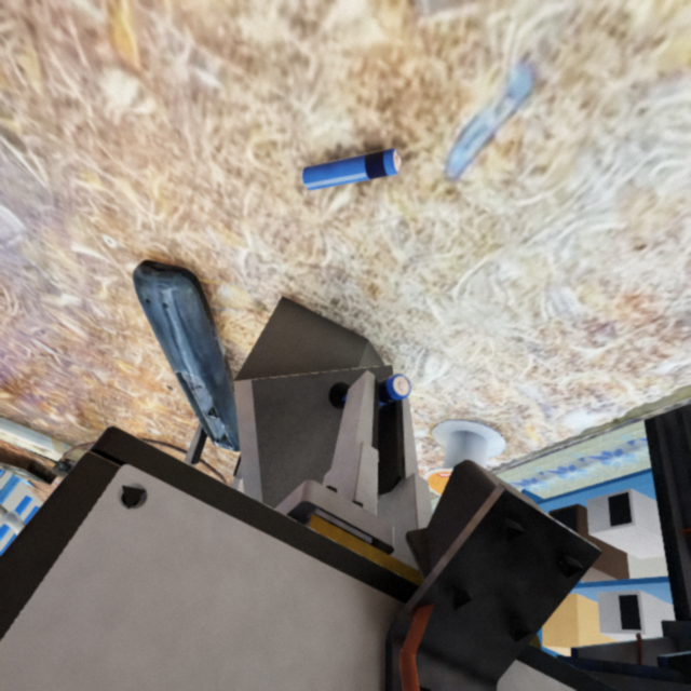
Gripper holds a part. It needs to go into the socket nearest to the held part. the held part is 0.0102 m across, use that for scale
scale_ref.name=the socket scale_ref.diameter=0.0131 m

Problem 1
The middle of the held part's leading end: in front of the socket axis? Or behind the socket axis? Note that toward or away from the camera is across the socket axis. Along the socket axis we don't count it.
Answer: behind
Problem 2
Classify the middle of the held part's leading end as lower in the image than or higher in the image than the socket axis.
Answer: lower
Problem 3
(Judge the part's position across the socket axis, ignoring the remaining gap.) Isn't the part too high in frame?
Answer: No
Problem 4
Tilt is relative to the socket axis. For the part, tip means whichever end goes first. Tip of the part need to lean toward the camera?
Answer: No
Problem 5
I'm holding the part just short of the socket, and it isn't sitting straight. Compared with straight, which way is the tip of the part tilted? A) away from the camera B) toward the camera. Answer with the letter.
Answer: B
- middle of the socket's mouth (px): (341, 395)
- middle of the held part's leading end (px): (350, 404)
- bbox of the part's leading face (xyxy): [341, 393, 359, 414]
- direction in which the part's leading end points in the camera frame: [-0.48, 0.29, 0.83]
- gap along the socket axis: 4.1 mm
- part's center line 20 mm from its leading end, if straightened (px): (371, 405)
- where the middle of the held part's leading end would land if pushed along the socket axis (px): (346, 403)
